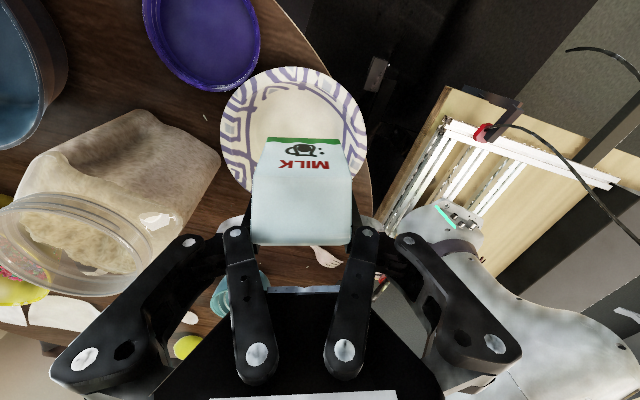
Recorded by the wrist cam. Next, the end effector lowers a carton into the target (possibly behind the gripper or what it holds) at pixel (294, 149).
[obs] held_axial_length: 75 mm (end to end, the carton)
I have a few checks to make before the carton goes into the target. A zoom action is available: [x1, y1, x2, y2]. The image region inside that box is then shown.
[160, 0, 480, 320]
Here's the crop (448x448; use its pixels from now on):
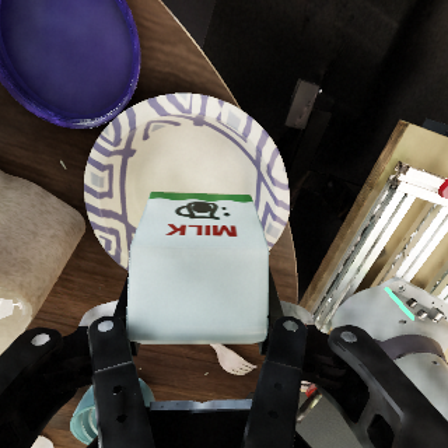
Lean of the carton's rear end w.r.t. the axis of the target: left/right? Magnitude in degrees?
left, 0.1°
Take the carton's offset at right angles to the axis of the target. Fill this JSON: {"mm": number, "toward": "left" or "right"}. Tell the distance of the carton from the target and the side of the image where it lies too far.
{"mm": 8, "toward": "right"}
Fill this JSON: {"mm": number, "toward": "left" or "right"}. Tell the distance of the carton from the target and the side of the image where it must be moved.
{"mm": 8, "toward": "left"}
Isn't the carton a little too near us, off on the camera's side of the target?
Yes
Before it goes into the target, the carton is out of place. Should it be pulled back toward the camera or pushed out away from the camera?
Pushed out
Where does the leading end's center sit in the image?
(200, 236)
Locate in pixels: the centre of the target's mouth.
(188, 209)
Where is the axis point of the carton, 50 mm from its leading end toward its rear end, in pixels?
(200, 292)
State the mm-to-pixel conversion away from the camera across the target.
1.3
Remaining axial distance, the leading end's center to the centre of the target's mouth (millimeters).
Can't tell exactly from this far: roughly 54 to 81 mm. A closer look would help.
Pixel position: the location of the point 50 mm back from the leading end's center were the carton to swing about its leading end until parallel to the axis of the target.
(200, 291)
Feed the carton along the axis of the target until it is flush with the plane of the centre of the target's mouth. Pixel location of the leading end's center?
(200, 188)
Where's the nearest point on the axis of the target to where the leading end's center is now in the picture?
(185, 261)
